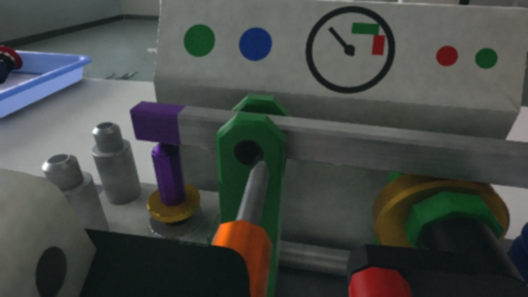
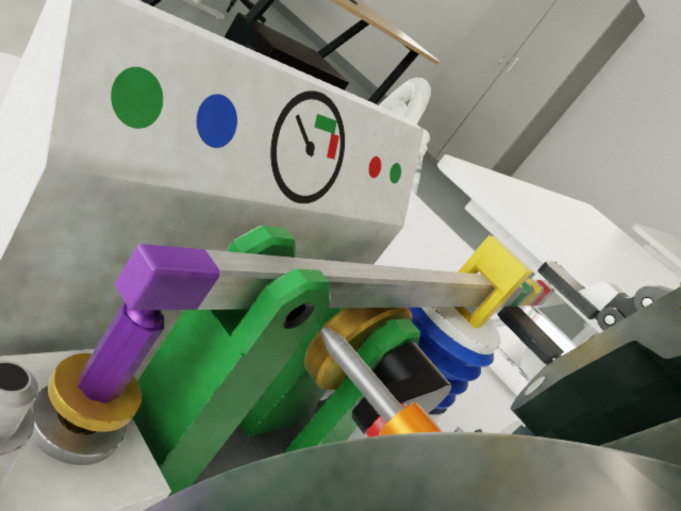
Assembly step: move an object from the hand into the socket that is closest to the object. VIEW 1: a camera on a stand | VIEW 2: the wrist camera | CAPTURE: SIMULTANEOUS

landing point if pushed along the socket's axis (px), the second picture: (312, 315)
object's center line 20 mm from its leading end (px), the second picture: (367, 382)
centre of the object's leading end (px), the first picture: (262, 164)
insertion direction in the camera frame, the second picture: [-0.57, -0.67, 0.47]
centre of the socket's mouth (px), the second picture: (298, 315)
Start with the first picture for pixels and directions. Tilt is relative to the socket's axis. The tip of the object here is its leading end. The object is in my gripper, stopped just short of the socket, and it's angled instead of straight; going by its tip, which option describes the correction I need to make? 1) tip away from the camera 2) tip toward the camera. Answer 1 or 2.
2
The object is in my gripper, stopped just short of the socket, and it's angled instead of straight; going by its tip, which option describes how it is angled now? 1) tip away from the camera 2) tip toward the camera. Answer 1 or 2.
1
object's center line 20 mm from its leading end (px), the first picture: (252, 204)
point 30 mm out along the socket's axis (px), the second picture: (360, 398)
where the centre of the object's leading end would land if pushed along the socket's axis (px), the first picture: (265, 154)
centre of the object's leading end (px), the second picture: (324, 330)
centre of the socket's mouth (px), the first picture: (248, 152)
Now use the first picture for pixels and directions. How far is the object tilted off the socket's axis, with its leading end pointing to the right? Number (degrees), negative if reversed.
-2
